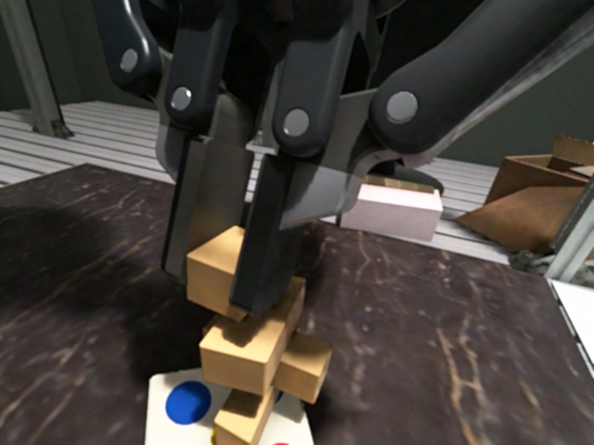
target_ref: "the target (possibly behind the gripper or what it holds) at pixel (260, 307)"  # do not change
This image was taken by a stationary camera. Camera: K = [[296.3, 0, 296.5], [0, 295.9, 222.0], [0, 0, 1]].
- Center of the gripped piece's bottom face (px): (234,289)
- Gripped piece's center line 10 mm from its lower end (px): (236,261)
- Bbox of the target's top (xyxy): [203, 267, 305, 360]
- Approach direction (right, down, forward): [-0.09, 0.87, 0.49]
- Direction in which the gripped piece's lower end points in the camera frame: [-0.14, 0.88, 0.45]
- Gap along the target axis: 5.7 mm
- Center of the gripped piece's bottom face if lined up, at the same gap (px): (261,292)
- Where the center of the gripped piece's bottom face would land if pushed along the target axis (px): (235,304)
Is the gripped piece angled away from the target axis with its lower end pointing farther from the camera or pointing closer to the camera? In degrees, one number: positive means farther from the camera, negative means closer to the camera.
-2
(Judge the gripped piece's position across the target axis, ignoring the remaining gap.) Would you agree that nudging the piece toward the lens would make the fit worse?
No
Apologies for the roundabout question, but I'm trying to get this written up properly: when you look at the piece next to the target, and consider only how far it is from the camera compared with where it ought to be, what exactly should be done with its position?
Move it closer to the camera
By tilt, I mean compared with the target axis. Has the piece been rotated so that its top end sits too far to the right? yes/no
yes
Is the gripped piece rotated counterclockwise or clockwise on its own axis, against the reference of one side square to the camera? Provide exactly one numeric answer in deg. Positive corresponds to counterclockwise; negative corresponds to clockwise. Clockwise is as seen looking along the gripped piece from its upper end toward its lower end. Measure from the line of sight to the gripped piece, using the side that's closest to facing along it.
-31
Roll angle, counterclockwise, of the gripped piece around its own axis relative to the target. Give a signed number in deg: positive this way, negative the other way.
-4
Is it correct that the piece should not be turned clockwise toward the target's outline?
Yes
